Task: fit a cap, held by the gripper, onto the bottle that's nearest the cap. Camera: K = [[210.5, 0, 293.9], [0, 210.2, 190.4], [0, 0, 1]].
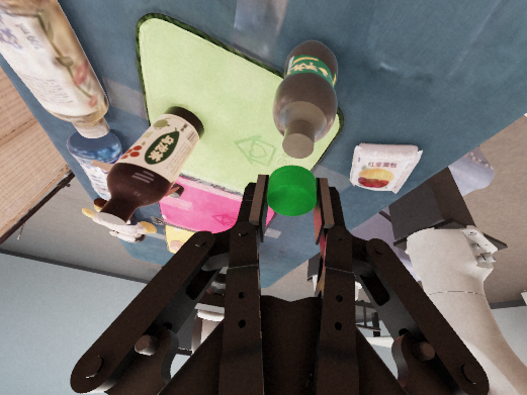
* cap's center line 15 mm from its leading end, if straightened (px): (289, 200)
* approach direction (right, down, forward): [0.12, -0.78, 0.62]

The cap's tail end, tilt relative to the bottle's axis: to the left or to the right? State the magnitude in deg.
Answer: right, 6 degrees

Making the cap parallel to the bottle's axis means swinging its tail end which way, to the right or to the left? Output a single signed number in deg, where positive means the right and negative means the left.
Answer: -6
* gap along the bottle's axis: 0.0433 m
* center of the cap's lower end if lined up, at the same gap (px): (290, 188)
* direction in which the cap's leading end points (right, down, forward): [0.01, -0.74, 0.67]
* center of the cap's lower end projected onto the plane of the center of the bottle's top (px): (299, 140)
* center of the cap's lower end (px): (292, 182)
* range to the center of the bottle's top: 17.3 cm

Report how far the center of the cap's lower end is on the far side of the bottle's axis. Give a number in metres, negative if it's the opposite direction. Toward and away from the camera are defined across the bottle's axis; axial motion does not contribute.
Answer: -0.0067

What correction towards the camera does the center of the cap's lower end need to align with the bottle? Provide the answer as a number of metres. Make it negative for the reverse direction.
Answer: -0.0067
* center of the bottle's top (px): (297, 146)
